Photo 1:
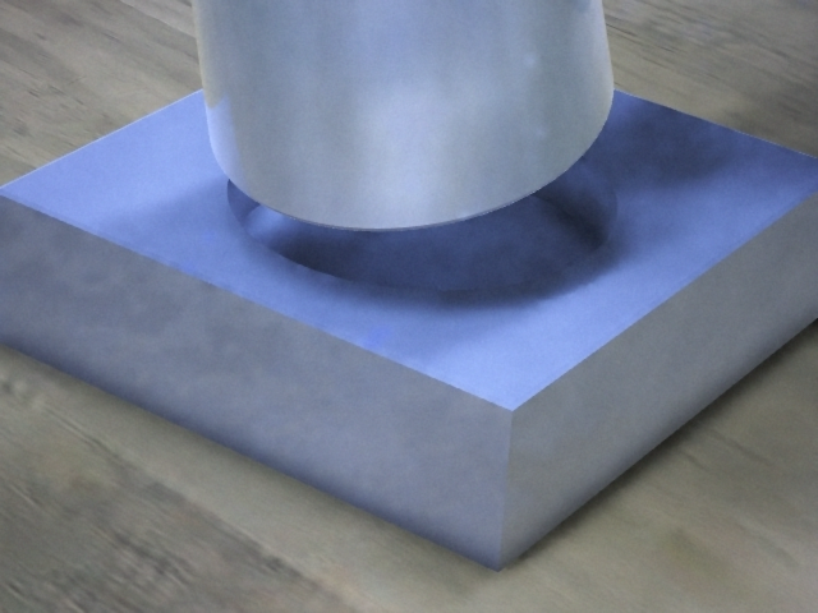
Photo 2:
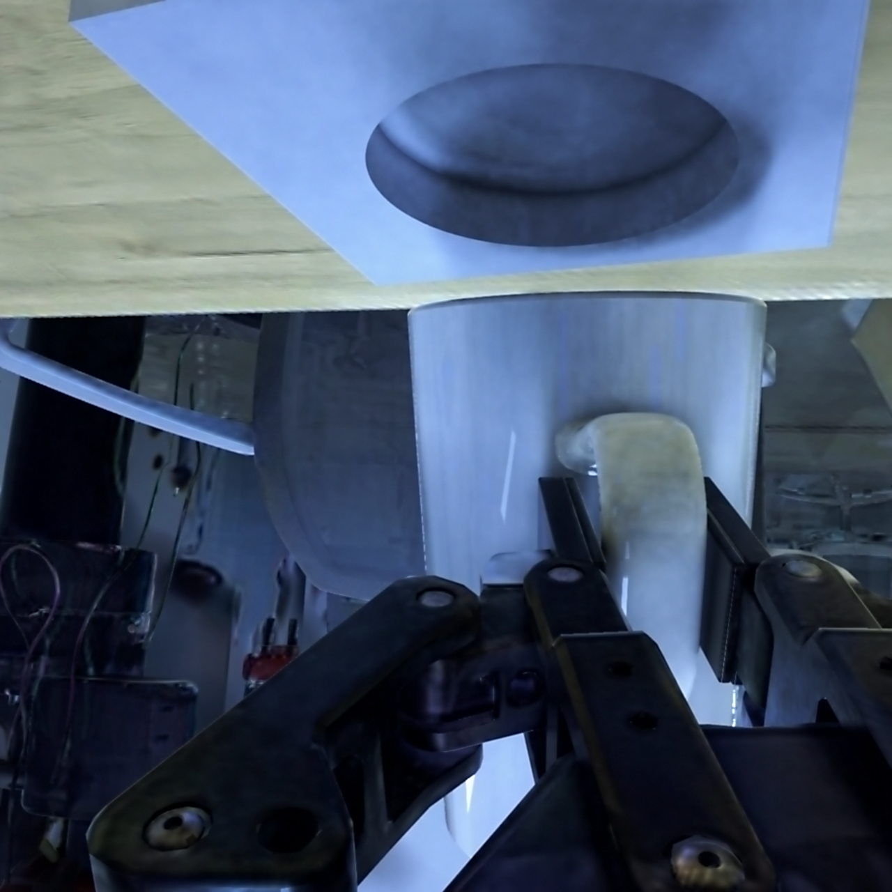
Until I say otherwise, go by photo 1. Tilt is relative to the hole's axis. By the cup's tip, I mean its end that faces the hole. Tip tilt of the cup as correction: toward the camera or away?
As correction, the tip should be tilted 10.9° toward the camera.
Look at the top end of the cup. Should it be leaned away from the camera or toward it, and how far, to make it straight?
Away from the camera, 10.9 degrees
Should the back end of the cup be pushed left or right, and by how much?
Right, 9.5°
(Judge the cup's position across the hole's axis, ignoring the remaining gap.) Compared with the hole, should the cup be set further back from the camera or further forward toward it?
Further back
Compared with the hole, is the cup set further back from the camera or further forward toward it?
Further forward
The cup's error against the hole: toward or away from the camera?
Toward
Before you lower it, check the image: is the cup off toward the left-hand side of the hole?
Yes
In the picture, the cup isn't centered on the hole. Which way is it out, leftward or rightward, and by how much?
Leftward, 3.7 mm
